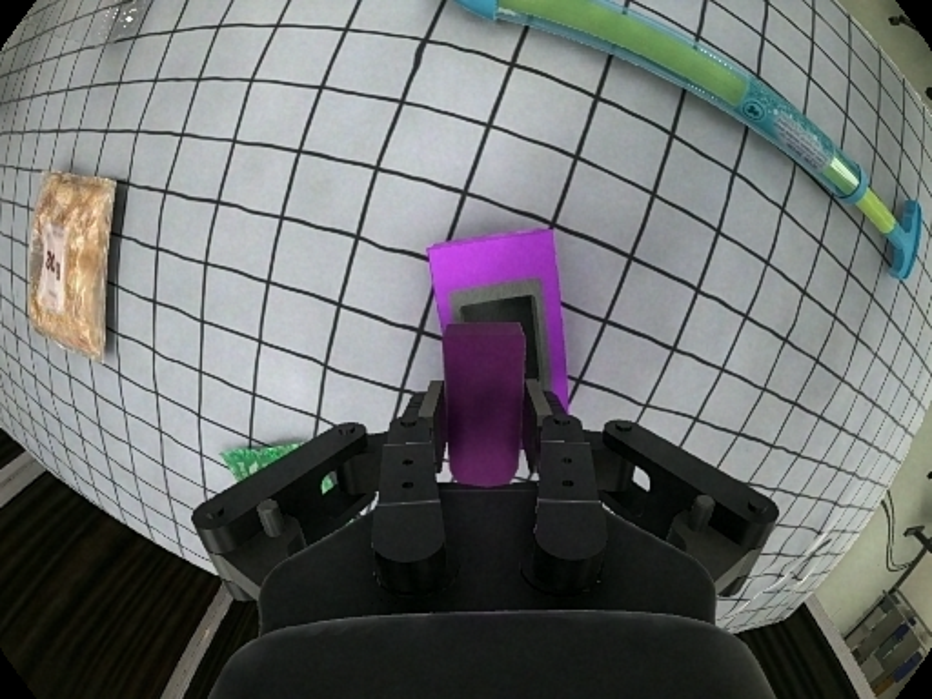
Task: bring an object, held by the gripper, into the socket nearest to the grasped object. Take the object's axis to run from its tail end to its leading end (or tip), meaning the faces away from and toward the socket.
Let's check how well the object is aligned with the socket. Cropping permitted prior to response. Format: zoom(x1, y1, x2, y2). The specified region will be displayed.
zoom(320, 220, 610, 510)
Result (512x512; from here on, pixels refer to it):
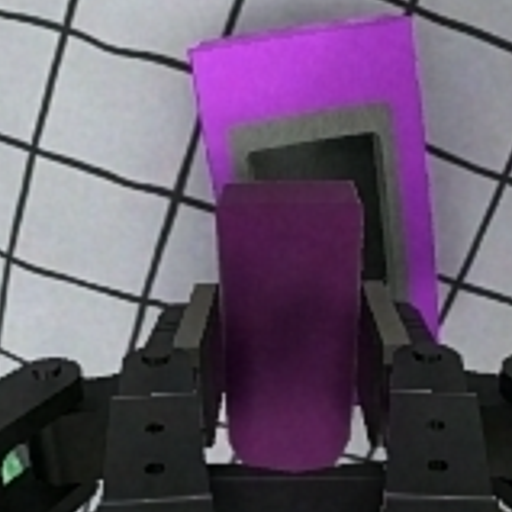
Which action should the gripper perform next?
Roll the object 8° counterclockwise, as seen from its tail end. Move the object 11.4 mm right and 5.5 mm closer to the camera. Then guide it straight in.
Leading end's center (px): x=287, y=300
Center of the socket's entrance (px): x=329, y=264
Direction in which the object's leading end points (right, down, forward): [0.03, -0.34, 0.94]
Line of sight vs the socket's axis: 22°
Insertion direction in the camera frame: [0.02, -0.32, 0.95]
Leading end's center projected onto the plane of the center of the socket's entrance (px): x=287, y=289
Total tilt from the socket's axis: 1°
